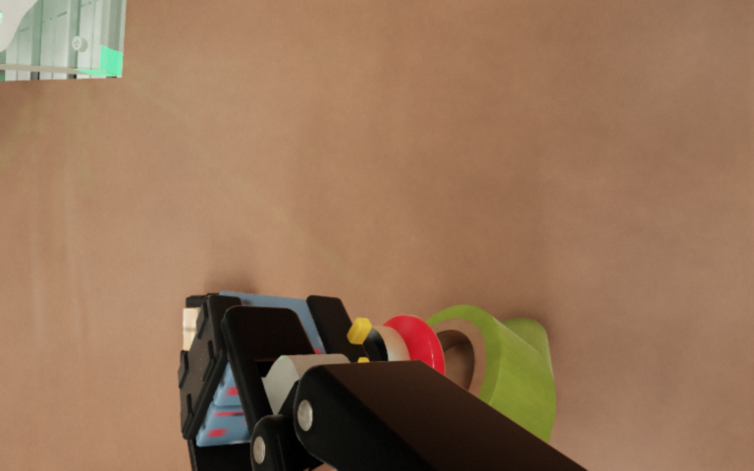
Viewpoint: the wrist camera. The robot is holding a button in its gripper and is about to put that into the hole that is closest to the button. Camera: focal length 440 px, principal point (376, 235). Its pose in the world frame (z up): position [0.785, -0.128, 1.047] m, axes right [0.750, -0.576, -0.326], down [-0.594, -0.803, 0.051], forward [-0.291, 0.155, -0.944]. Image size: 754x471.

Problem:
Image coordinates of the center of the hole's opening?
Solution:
(431, 379)
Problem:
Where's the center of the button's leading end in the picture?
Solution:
(414, 367)
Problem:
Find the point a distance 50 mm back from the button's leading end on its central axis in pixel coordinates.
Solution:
(295, 367)
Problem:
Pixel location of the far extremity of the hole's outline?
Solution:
(406, 363)
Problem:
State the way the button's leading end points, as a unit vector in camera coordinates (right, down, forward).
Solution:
[0.82, 0.17, 0.55]
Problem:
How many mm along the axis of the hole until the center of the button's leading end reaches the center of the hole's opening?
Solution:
9 mm
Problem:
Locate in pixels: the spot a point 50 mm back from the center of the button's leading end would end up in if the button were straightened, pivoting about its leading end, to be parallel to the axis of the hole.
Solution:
(310, 300)
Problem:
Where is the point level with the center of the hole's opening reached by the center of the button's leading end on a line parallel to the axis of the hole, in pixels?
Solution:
(431, 378)
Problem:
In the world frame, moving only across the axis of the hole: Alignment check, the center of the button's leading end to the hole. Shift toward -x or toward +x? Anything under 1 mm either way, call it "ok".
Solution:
ok
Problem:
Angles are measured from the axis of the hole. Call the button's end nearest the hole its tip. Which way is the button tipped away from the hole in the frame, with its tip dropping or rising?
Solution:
rising
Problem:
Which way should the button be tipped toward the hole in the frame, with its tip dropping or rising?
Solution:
dropping
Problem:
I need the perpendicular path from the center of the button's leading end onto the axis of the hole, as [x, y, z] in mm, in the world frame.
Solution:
[0.3, -0.2, 0.4]
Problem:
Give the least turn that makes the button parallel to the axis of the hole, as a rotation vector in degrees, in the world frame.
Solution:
[-22, 5, -14]
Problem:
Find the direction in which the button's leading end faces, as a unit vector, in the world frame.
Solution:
[0.35, -0.52, -0.78]
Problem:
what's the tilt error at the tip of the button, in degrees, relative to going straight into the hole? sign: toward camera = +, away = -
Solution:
-11°
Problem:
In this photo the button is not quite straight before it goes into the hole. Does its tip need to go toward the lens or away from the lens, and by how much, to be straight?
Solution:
Toward the lens, 11°
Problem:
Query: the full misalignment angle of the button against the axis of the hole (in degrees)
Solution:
26 degrees
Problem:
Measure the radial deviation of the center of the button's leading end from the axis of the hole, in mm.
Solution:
1 mm
